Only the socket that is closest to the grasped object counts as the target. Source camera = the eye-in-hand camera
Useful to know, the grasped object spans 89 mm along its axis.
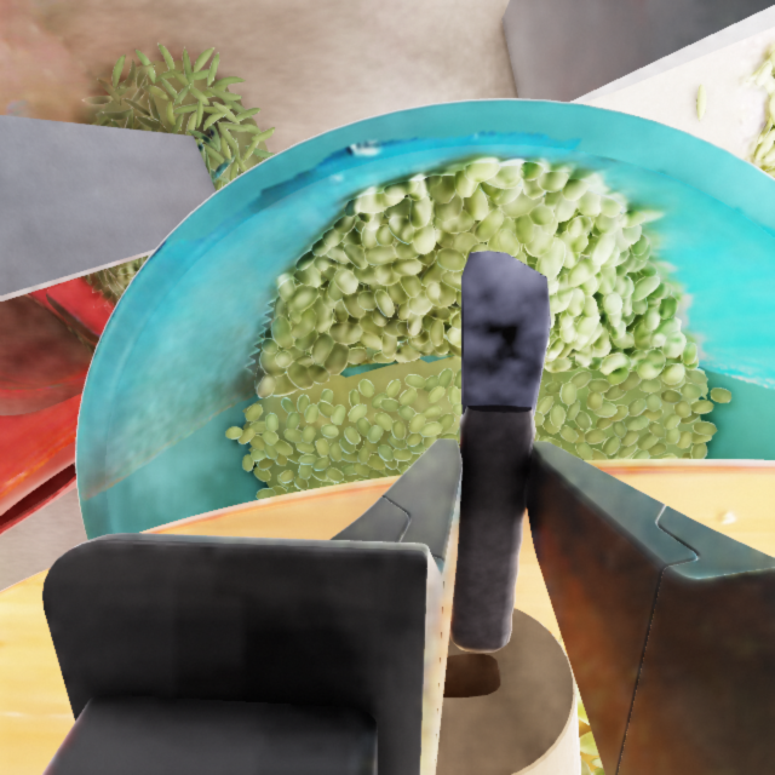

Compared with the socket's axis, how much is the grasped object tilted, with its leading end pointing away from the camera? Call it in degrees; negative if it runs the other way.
2
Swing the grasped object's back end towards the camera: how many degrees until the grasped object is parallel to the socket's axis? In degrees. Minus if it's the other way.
-2
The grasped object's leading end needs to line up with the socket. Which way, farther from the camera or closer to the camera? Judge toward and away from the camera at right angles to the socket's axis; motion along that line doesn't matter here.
Closer
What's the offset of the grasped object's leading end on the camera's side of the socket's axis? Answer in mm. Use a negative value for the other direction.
-1
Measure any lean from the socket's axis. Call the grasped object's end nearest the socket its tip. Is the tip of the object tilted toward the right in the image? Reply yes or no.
no
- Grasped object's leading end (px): [477, 644]
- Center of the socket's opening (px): [464, 674]
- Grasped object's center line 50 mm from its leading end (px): [495, 456]
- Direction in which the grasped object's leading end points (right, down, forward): [-0.01, 0.92, 0.39]
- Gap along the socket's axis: 7 mm
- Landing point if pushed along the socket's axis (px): [480, 667]
